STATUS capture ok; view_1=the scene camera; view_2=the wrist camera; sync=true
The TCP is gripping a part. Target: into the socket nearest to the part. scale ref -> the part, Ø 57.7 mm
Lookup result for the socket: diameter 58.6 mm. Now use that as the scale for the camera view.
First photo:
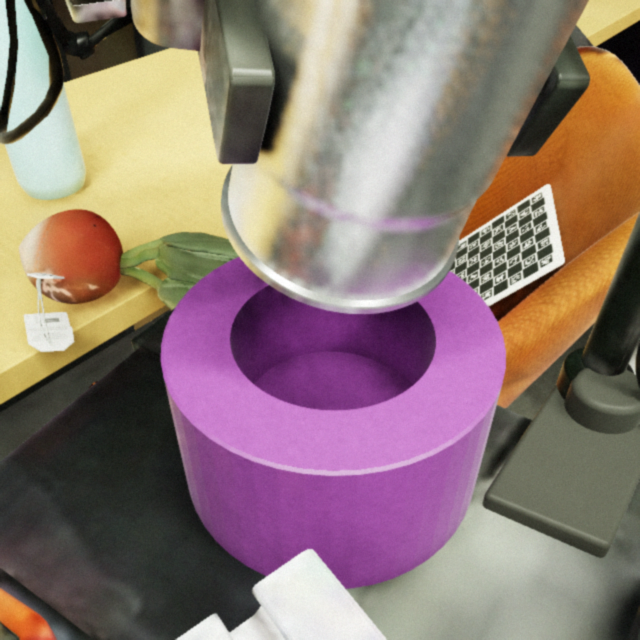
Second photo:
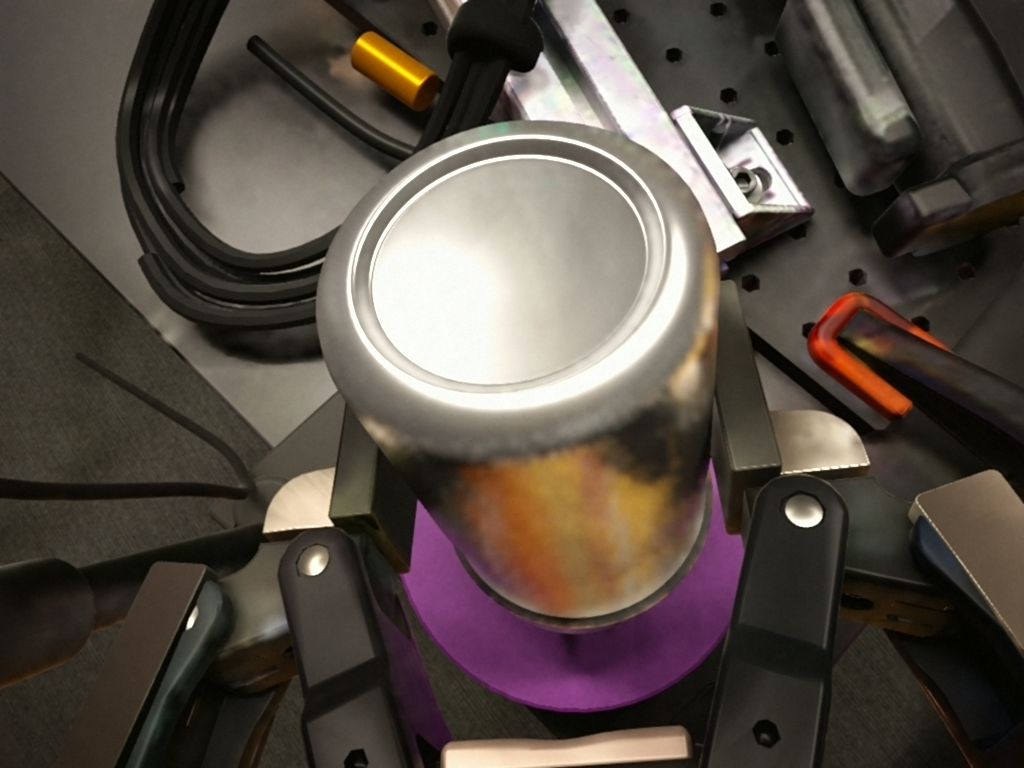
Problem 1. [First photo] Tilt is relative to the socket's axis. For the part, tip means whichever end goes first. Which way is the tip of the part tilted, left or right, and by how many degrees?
Left, 11.3 degrees
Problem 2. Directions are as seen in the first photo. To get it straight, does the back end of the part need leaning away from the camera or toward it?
Away from the camera
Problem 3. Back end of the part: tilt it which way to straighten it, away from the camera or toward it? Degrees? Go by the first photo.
Away from the camera, 14.2°
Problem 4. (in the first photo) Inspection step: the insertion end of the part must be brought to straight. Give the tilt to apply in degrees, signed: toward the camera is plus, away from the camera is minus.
14.2°
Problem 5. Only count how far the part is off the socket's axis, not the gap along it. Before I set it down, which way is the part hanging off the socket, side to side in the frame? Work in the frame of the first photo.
Right
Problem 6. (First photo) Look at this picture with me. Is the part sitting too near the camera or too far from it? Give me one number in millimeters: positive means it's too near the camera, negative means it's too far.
+3.7 mm
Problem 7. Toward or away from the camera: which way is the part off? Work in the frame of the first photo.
Toward the camera
